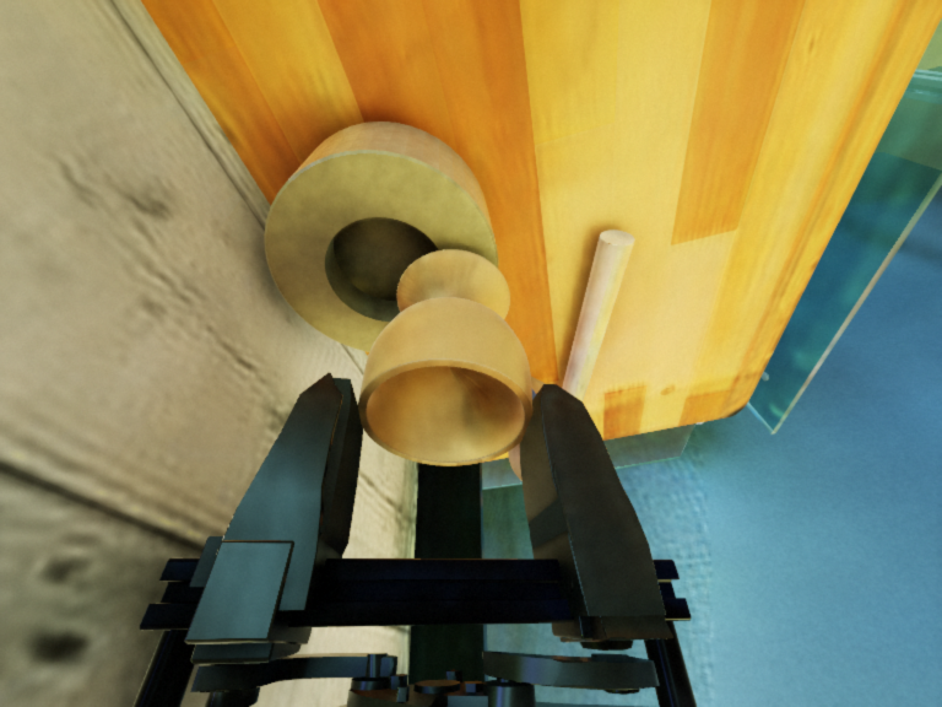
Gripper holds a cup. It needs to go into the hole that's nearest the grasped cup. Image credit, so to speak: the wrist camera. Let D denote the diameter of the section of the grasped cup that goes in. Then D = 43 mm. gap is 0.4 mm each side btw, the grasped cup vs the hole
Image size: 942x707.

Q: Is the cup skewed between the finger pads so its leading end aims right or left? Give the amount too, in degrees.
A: Right, 2 degrees

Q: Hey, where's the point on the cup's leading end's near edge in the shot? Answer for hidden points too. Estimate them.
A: (461, 247)

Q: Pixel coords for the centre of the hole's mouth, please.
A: (387, 275)

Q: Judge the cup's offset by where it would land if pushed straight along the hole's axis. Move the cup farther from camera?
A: No

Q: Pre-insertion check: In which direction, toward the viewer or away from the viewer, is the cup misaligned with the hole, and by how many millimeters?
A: Away from the viewer, 6 mm

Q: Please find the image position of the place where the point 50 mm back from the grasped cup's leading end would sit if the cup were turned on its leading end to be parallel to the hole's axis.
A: (459, 401)

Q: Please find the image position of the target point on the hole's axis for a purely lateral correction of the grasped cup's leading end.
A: (386, 279)

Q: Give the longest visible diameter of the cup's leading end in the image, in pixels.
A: 111 px

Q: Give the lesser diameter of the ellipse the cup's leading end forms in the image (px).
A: 92 px

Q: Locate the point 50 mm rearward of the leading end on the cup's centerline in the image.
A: (447, 399)

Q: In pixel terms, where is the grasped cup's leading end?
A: (453, 298)

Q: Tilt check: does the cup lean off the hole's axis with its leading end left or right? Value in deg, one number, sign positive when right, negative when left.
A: 4

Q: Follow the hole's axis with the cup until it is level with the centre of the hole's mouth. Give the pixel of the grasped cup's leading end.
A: (453, 294)

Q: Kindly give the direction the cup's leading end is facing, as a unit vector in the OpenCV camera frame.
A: [0.00, -0.68, 0.73]
